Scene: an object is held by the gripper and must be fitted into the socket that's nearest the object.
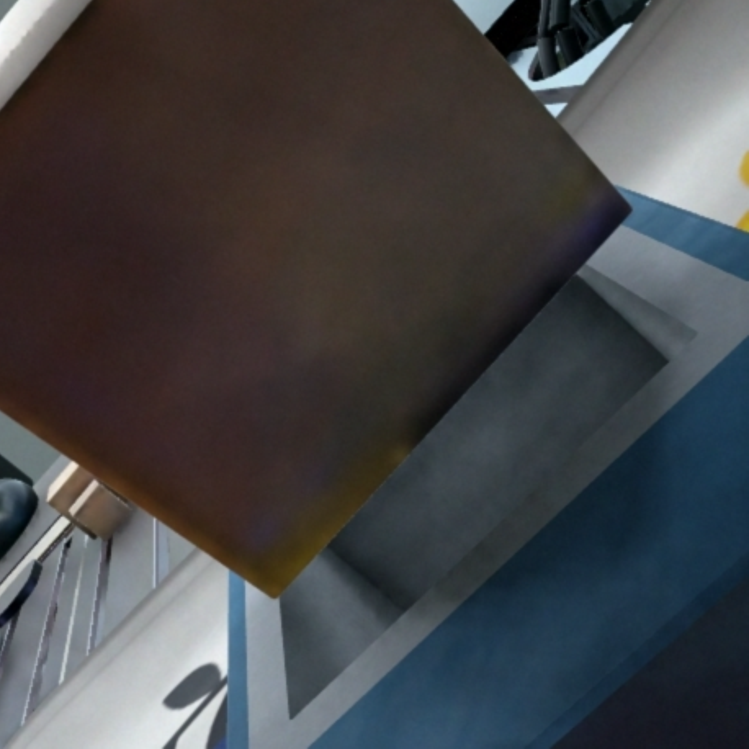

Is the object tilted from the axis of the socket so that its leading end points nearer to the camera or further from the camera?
Further
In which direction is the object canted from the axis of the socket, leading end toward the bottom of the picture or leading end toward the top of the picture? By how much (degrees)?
0 degrees
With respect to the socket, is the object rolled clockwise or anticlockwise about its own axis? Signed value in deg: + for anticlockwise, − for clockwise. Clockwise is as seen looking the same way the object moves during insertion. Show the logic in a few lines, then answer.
Across its leading end, its midline runs from (212, 485) to (502, 161)
Matched to the socket, that would run from (207, 472) to (514, 167)
So it's rolled about 7° anticlockwise
So: 7
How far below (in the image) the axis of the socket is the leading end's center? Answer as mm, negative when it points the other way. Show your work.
Leading end at (354, 326), socket at (430, 437)
Gap along the axis ≈ 15.7 mm
Pushed straight in, it lands at (436, 399)
Its miss has a component of 32.1 px toward the top of the picture
Scale that way ≈ 7.42 px/mm
Offset = 32.1 / 7.42 = 4.3 mm
So: -4.3
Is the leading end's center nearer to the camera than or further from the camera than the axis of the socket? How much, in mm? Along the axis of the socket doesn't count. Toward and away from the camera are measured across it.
7.9 mm further
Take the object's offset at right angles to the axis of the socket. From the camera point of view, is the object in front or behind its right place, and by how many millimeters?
Behind, 7.9 mm
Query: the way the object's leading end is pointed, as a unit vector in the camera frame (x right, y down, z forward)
[0.71, 0.57, 0.42]
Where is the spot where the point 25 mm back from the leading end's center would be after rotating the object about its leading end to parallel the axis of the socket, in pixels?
(216, 204)
